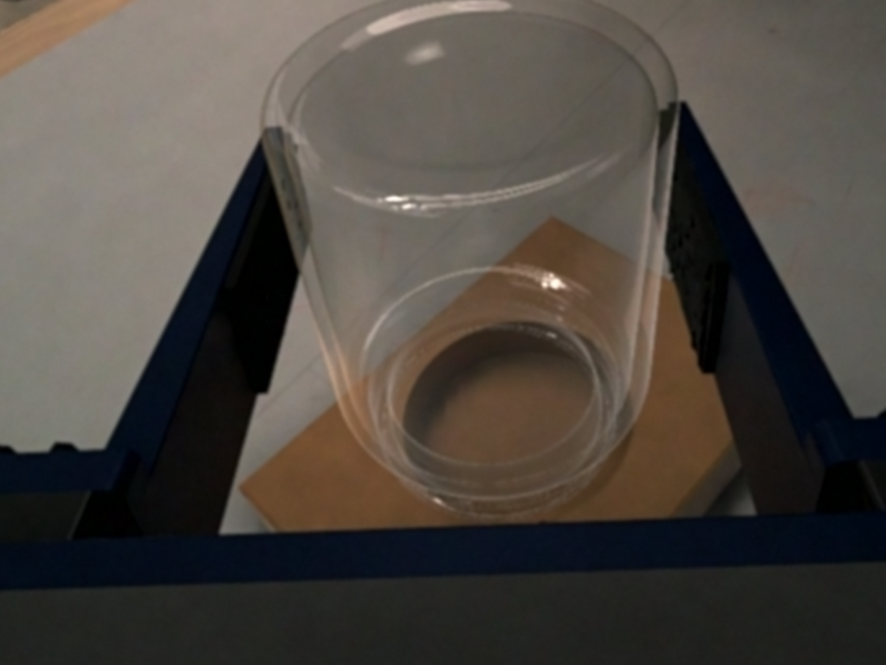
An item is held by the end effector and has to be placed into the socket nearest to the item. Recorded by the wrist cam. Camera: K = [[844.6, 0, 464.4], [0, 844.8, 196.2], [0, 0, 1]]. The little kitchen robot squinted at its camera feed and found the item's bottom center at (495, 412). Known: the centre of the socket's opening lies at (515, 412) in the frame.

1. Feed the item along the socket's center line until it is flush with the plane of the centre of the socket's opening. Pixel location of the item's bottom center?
(505, 452)
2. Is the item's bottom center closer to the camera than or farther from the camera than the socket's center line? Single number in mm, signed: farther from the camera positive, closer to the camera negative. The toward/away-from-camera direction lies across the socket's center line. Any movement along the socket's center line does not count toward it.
-12
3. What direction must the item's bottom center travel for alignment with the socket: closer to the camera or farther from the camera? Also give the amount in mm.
12 mm farther
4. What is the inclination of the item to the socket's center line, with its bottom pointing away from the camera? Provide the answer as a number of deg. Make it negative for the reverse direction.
-1
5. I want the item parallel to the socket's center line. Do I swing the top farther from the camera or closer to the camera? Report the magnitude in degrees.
1° closer
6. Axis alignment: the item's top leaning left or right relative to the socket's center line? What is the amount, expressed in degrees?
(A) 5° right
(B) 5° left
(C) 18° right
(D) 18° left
A
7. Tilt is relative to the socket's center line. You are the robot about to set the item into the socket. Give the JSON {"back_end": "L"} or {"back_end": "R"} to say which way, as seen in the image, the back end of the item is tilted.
{"back_end": "R"}
